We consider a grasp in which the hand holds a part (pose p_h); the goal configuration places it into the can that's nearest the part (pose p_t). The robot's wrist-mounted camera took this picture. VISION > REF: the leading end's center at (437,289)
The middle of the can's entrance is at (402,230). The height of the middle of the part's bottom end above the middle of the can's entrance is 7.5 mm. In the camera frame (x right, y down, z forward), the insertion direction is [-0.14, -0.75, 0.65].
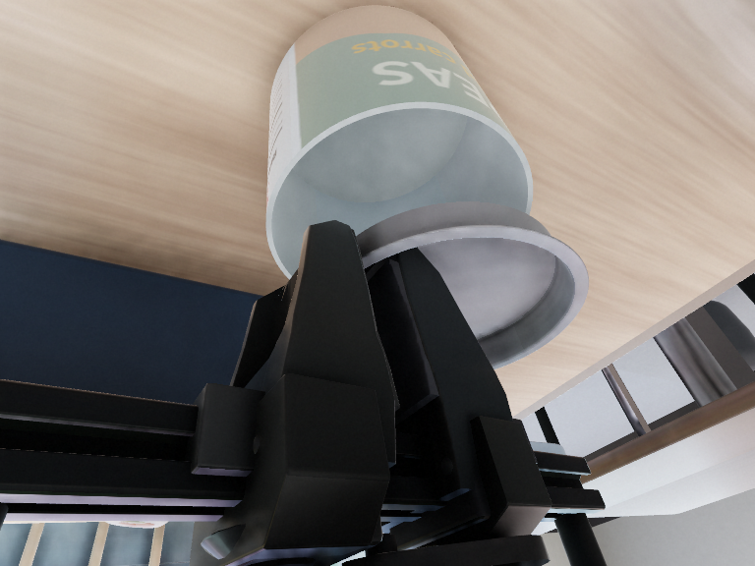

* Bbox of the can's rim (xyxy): [270, 109, 527, 309]
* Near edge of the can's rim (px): (366,116)
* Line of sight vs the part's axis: 55°
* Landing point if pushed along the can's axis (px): (431,268)

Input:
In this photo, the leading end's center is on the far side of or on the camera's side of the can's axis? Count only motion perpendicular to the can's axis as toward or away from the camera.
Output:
Far side

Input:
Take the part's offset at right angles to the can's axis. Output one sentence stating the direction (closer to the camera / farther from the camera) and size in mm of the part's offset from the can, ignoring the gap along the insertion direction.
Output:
The part is 16.3 mm farther from the camera.

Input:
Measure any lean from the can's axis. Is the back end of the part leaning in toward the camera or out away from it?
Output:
away

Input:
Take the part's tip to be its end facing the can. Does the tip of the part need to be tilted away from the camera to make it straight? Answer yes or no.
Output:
yes
